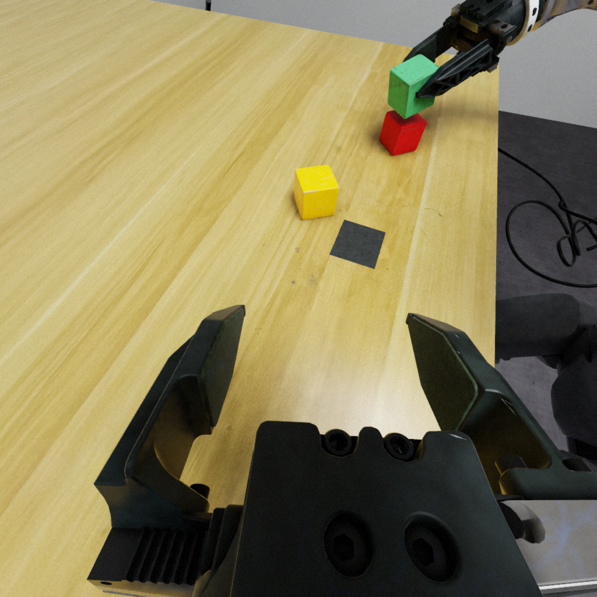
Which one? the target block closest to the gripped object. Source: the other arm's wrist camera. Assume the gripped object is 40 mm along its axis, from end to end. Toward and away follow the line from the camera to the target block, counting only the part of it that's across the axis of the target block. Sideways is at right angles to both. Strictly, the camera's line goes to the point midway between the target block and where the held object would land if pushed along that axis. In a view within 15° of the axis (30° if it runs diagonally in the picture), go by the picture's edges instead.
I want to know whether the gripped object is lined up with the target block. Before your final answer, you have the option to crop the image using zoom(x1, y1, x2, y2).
zoom(340, 30, 450, 140)
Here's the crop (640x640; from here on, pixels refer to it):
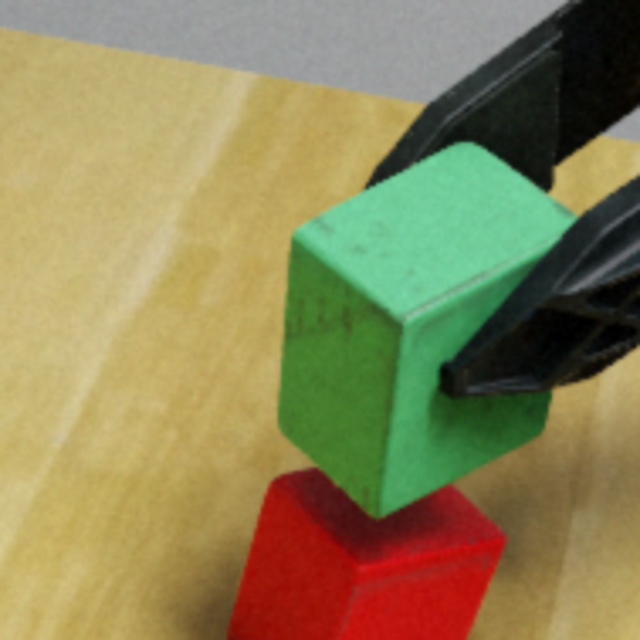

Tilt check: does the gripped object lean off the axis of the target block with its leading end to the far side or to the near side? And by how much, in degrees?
11 deg to the far side

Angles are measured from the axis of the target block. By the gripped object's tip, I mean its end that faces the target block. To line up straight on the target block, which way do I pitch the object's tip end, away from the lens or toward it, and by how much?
Toward the lens, 11°

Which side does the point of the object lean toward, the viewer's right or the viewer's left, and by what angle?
The viewer's right, 11°

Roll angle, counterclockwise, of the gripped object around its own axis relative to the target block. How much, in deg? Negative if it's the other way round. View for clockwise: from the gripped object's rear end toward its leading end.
2

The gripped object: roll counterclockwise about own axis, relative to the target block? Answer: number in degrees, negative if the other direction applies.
2

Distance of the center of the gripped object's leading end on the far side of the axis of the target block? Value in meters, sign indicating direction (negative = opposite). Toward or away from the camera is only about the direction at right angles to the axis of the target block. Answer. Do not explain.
-0.0064

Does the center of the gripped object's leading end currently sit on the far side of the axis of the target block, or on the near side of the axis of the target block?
Near side
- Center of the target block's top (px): (389, 503)
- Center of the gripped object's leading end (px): (406, 434)
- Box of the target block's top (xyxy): [268, 444, 513, 567]
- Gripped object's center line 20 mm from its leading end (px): (420, 335)
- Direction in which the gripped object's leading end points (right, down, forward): [0.22, 0.38, 0.90]

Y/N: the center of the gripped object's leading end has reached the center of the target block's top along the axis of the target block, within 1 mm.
No
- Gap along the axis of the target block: 0.0170 m
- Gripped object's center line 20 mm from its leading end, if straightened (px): (443, 327)
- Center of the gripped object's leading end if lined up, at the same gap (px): (417, 421)
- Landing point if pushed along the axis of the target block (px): (377, 516)
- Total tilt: 16 deg
